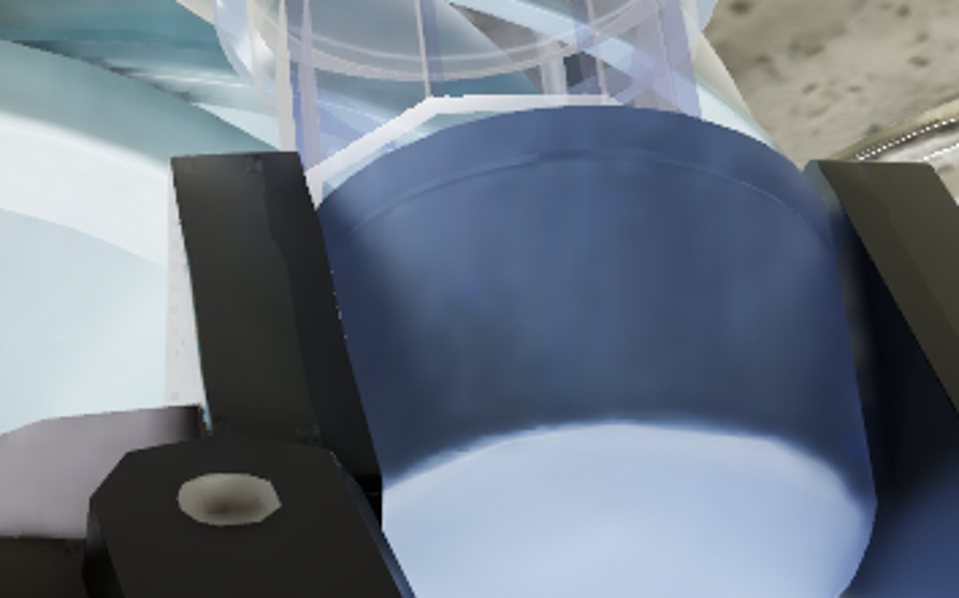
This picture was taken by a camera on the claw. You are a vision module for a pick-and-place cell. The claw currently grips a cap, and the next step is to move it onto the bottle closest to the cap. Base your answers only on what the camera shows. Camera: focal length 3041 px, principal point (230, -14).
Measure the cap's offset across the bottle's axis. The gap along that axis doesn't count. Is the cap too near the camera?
Yes

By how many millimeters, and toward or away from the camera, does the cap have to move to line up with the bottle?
1 mm away from the camera.

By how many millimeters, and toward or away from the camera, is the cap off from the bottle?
1 mm toward the camera.

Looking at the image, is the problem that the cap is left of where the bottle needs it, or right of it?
It's right of it.
